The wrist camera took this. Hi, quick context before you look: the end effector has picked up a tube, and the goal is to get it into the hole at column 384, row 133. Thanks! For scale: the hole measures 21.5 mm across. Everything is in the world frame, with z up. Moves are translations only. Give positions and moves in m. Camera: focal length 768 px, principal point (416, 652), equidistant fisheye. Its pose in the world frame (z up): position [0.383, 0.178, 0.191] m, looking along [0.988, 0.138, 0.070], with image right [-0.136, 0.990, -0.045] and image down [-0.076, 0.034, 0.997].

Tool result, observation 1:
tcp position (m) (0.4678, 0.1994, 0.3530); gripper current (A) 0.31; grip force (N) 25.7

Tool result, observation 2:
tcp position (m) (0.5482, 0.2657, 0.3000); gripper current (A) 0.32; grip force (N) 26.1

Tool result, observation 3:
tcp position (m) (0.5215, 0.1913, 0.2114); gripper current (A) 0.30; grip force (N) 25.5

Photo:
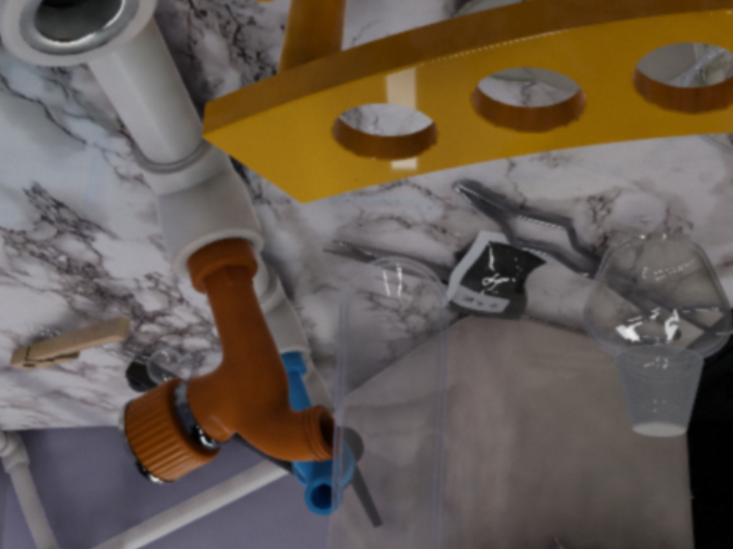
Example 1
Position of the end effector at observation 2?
(0.5482, 0.2657, 0.3000)
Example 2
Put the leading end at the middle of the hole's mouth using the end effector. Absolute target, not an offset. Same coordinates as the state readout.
(0.5345, 0.1883, 0.1744)
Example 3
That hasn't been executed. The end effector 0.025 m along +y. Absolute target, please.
(0.5215, 0.2163, 0.2114)
